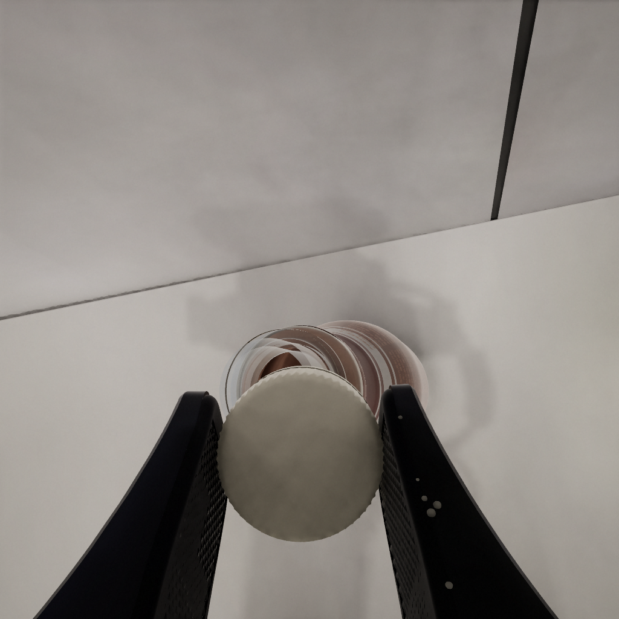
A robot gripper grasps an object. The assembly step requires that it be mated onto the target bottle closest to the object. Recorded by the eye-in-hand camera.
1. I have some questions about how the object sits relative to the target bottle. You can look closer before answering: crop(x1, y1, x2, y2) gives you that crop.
crop(210, 240, 550, 580)
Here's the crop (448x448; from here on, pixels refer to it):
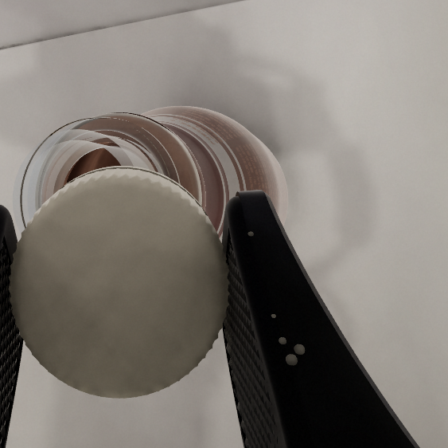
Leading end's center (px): (122, 263)
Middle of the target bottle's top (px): (74, 198)
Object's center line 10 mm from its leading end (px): (120, 278)
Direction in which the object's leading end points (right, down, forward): [0.02, 0.04, 1.00]
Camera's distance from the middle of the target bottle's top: 12.4 cm
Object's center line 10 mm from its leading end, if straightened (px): (102, 270)
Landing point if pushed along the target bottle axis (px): (138, 258)

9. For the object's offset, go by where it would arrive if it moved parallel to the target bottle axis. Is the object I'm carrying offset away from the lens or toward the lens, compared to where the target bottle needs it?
It's offset toward the lens.

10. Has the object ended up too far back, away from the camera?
No

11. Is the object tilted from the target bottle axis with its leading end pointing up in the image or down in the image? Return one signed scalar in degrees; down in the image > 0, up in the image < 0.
-9

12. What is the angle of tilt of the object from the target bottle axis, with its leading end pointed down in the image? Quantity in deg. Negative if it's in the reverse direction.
-9

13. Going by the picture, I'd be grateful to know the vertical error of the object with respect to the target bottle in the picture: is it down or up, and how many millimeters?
Down, 12.1 mm

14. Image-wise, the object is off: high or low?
Low

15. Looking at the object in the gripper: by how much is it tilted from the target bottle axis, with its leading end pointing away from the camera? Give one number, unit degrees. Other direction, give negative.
14

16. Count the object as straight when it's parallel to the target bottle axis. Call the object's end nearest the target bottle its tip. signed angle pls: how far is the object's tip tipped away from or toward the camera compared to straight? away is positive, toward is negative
+14°
